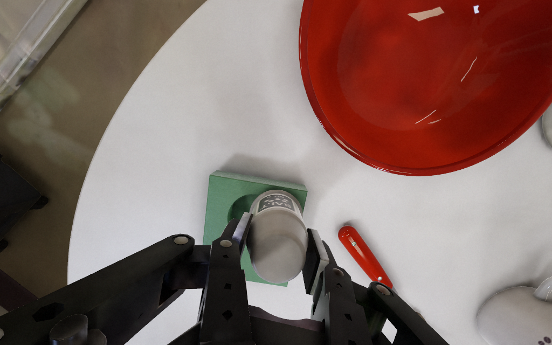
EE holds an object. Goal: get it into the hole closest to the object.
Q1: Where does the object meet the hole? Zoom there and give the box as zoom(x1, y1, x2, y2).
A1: zoom(190, 100, 400, 310)
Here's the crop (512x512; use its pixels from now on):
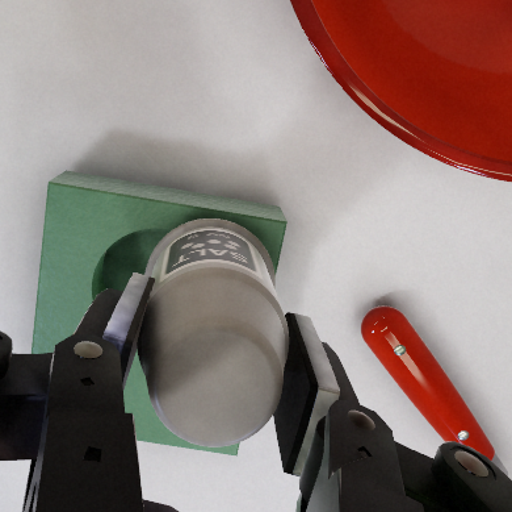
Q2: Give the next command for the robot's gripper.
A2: Tilt the object's back end 7.4° away from the camera, pivoting on its leading end. Shift the object 18.2 mm left and 9.3 mm away from the camera. Then slide it straight in.
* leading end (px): (209, 281)
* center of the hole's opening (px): (158, 292)
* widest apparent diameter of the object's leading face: 128 px
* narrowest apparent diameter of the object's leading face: 125 px
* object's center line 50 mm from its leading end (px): (213, 342)
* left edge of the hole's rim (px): (91, 282)
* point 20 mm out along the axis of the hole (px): (150, 319)
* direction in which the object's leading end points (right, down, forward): [-0.02, -0.08, 1.00]
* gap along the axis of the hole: 4.4 mm
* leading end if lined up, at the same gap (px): (156, 297)
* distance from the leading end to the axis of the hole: 20.5 mm
